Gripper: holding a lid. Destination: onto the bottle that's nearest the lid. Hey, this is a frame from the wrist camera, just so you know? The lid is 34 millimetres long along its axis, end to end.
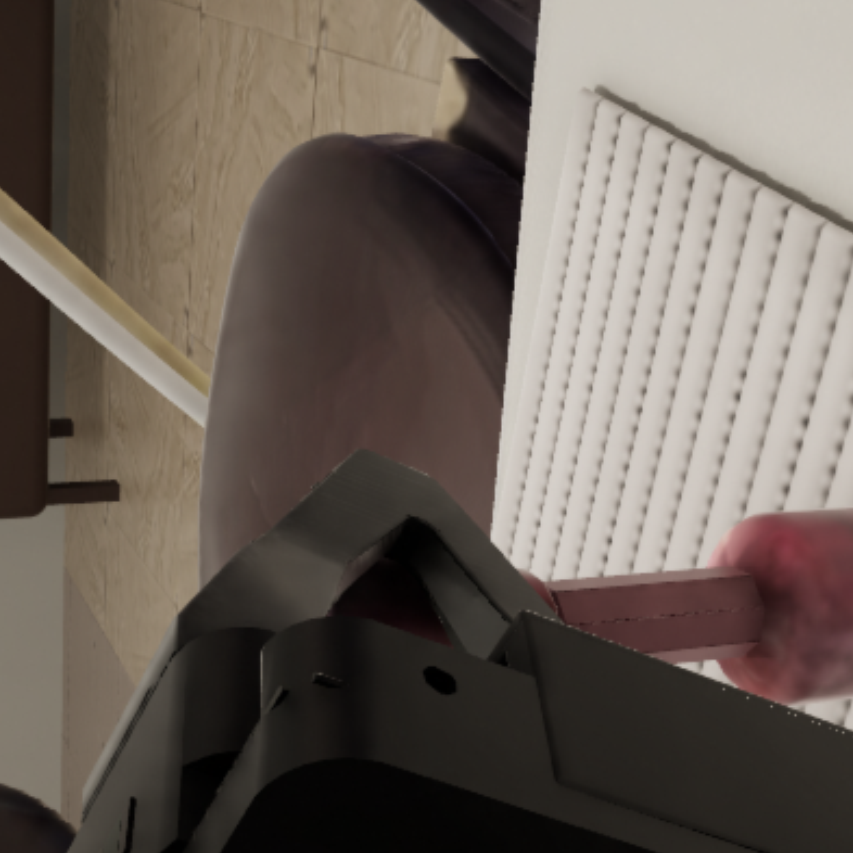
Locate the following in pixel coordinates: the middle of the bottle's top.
x=543, y=629
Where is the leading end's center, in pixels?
x=521, y=632
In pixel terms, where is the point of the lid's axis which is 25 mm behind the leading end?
x=359, y=614
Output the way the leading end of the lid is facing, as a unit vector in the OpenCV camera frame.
[0.83, 0.12, 0.55]
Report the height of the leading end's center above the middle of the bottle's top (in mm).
3.4 mm
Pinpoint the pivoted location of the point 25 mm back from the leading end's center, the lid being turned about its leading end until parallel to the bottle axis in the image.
x=340, y=649
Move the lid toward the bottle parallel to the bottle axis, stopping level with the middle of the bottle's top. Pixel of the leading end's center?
x=544, y=629
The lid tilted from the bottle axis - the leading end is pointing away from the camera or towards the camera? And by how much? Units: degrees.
away, 12 deg
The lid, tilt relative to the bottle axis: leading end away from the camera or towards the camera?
away
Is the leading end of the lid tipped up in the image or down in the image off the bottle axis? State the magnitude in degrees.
down, 9 deg
